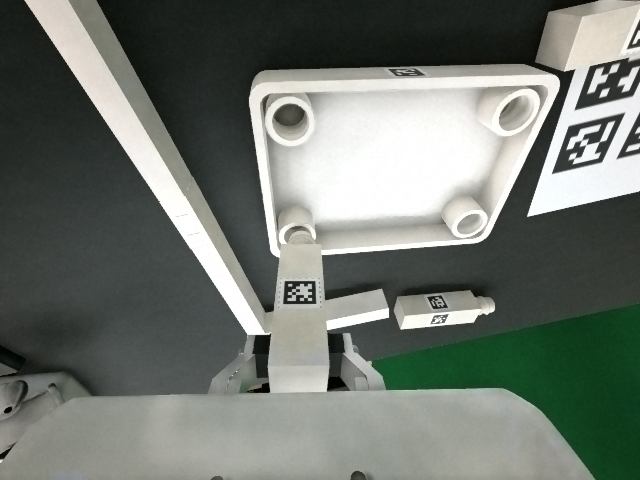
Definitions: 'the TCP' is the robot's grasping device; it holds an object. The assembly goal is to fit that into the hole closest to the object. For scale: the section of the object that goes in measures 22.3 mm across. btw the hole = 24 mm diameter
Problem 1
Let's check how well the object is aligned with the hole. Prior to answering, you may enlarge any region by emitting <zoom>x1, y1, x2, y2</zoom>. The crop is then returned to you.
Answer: <zoom>220, 210, 360, 350</zoom>
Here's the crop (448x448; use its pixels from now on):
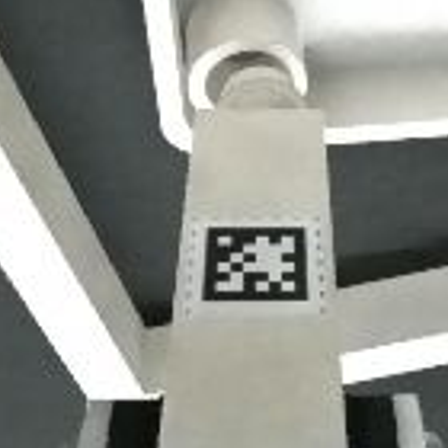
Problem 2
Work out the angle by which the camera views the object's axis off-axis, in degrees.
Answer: 36°
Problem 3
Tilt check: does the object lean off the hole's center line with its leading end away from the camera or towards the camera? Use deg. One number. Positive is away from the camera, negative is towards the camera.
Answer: 5
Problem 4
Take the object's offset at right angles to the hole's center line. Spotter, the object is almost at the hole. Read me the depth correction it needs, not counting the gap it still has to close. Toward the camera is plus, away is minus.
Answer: -3.7 mm
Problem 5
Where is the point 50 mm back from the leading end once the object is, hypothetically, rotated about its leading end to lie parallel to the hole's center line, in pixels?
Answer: [275, 239]
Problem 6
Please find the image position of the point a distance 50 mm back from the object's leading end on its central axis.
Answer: [257, 226]
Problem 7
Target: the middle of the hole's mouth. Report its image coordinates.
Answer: [249, 86]
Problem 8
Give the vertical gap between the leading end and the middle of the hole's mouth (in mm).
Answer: 8.7 mm
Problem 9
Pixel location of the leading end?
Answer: [260, 95]
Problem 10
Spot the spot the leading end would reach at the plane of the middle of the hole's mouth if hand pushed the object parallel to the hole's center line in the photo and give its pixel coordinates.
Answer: [258, 74]
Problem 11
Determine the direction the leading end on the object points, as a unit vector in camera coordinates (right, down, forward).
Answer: [-0.04, -0.58, 0.81]
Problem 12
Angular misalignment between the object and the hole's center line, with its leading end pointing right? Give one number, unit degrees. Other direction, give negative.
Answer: 4
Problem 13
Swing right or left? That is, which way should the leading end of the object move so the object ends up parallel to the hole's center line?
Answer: Left
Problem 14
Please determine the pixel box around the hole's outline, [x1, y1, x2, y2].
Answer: [204, 51, 293, 118]
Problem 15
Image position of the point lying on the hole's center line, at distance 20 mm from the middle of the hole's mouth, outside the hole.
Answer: [253, 136]
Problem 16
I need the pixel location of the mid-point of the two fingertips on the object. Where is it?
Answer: [254, 421]
